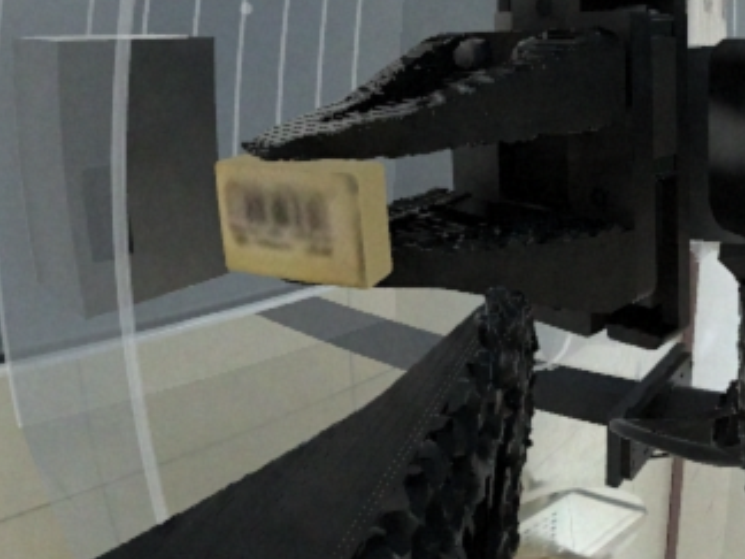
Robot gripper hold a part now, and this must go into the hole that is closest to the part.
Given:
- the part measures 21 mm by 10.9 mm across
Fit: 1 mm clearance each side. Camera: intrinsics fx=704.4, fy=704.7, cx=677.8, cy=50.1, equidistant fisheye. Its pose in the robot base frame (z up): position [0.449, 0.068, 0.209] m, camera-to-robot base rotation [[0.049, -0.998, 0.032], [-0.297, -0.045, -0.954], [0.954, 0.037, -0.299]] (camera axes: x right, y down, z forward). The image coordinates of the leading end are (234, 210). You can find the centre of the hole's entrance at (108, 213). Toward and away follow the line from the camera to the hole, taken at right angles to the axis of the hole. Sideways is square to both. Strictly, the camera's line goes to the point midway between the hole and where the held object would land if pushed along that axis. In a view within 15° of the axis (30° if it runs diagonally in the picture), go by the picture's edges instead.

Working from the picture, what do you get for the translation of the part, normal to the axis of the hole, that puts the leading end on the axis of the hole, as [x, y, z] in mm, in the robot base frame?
[-10.5, 2.5, 0.0]
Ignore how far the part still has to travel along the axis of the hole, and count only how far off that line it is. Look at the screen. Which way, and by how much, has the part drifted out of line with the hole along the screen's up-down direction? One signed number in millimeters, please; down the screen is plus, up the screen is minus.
-11 mm
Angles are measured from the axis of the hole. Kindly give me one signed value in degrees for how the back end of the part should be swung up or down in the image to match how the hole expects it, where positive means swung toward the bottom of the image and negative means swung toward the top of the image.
+9°
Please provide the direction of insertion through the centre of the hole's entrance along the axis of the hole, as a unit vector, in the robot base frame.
[0.00, 0.00, -1.00]
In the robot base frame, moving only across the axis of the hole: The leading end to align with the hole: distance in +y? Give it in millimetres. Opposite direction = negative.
3
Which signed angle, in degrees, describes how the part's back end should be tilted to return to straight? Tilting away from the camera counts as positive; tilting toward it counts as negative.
-13°
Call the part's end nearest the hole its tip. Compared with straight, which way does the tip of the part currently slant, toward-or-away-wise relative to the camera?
Toward the camera
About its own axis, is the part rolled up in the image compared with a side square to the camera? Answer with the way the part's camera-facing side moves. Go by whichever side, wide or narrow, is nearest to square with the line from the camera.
no
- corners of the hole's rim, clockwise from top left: (80, 170), (124, 162), (134, 253), (93, 264)
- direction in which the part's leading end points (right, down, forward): [-1.00, 0.00, 0.04]
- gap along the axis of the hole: 53 mm
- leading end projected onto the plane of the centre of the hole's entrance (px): (114, 169)
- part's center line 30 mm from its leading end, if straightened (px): (341, 241)
